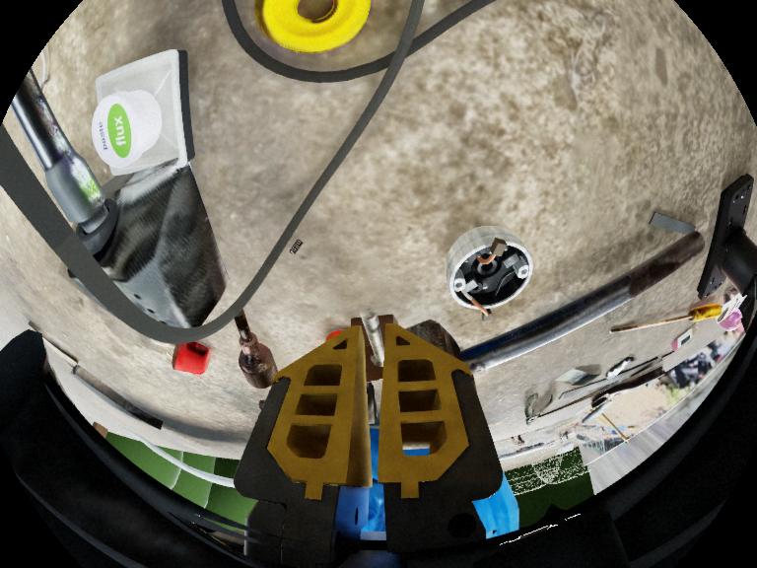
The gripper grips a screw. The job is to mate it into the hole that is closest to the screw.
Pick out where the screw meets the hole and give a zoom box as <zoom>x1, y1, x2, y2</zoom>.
<zoom>320, 300, 420, 400</zoom>
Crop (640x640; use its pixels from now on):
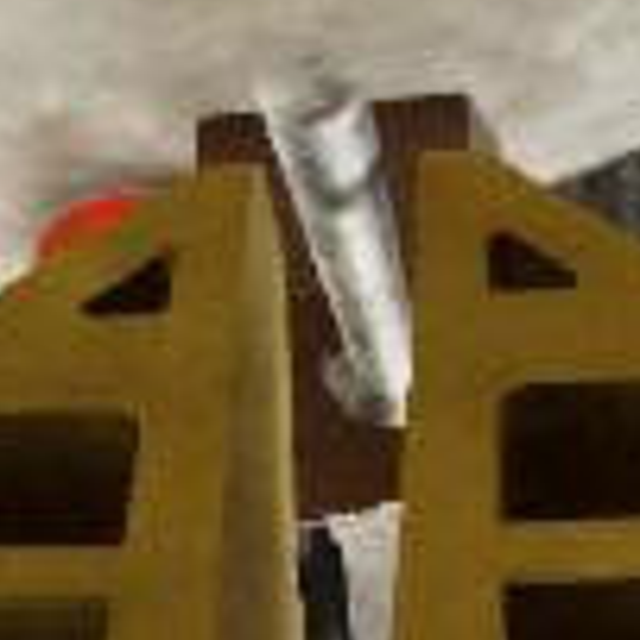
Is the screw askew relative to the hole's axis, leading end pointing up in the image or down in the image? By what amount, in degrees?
11° down
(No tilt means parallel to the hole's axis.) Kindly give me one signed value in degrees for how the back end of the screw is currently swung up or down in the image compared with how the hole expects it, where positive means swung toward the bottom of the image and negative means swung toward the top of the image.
-11°
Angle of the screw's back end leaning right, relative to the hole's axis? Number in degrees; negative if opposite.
-3
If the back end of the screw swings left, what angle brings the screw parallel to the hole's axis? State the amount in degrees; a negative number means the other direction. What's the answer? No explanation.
-3
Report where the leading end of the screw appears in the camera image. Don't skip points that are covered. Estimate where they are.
(393, 383)
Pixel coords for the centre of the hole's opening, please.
(388, 373)
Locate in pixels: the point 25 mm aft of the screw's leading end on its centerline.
(370, 300)
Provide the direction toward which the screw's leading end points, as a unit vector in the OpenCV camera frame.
[0.07, 0.48, 0.88]
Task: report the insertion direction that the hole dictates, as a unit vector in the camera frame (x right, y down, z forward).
[0.01, 0.30, 0.95]
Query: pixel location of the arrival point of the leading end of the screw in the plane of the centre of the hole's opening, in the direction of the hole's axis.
(394, 393)
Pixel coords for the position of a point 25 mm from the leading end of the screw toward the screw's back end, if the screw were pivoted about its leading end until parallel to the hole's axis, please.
(392, 370)
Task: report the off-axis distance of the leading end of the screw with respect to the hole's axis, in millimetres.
2.1
